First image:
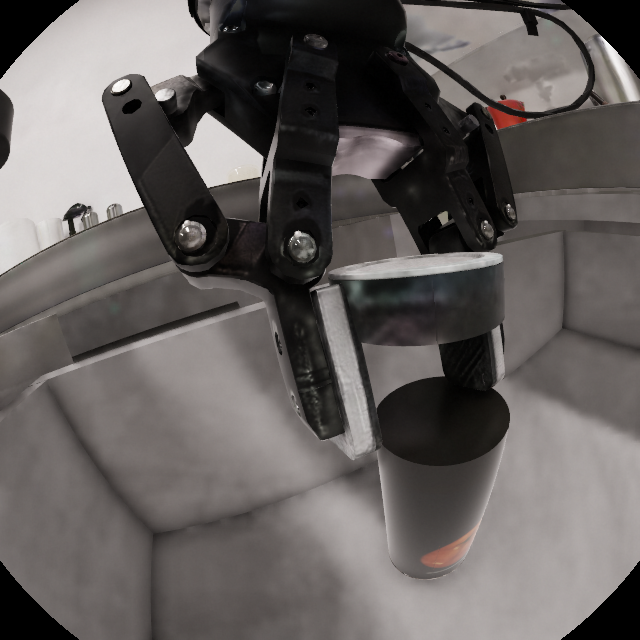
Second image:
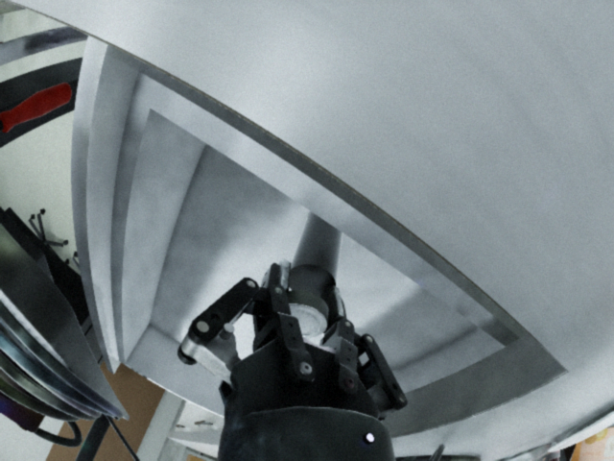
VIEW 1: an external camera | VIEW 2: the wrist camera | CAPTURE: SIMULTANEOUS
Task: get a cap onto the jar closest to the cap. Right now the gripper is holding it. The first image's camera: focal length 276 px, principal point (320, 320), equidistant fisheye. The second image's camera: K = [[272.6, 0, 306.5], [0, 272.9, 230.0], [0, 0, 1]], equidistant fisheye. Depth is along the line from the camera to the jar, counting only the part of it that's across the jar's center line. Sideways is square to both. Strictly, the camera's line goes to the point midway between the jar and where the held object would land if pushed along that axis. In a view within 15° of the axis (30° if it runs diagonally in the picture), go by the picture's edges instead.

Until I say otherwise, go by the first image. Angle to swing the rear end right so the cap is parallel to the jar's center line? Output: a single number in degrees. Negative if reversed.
-1
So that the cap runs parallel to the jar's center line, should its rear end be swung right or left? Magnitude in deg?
1 degree left
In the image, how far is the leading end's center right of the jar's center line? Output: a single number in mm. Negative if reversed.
-5
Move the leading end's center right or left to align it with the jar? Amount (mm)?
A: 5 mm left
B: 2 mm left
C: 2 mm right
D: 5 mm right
D
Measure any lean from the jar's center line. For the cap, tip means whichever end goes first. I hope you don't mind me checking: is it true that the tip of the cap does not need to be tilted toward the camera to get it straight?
Yes
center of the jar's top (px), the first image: (441, 412)
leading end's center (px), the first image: (420, 314)
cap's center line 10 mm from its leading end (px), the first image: (416, 272)
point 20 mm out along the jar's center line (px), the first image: (441, 350)
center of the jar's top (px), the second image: (310, 283)
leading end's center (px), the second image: (300, 308)
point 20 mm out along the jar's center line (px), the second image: (306, 302)
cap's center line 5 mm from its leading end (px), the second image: (299, 314)
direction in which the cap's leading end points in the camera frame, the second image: [0.12, -0.58, 0.80]
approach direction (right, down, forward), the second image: [0.18, -0.57, 0.80]
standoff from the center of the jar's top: 30 mm
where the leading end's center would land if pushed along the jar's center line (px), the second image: (307, 279)
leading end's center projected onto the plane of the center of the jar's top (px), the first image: (425, 416)
